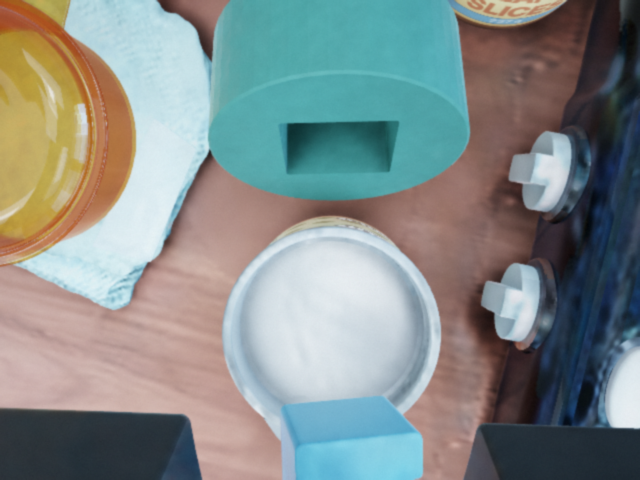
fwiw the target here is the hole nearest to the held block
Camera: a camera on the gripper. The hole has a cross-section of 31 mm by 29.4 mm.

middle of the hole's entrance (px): [338, 149]
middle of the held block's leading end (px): [346, 416]
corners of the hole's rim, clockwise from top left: [277, 123], [399, 120], [389, 172], [286, 174]
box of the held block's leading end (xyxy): [279, 394, 423, 445]
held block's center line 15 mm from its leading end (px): [347, 474]
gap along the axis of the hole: 71 mm
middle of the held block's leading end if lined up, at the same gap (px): [345, 414]
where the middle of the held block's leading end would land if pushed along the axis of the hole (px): [339, 165]

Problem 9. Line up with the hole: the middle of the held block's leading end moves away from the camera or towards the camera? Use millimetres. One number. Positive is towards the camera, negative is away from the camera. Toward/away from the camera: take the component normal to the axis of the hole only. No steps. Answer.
10

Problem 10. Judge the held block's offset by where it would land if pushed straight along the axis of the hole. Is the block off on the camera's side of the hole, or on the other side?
the other side

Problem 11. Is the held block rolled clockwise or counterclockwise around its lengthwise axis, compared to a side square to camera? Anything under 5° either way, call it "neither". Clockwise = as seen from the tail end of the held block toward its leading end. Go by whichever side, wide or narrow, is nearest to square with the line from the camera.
clockwise

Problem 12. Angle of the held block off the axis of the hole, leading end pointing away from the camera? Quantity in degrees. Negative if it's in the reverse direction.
-23

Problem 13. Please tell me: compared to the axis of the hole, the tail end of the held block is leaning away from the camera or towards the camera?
away

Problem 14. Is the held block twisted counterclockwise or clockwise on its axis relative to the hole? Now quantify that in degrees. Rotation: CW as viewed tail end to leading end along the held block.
clockwise, 12°
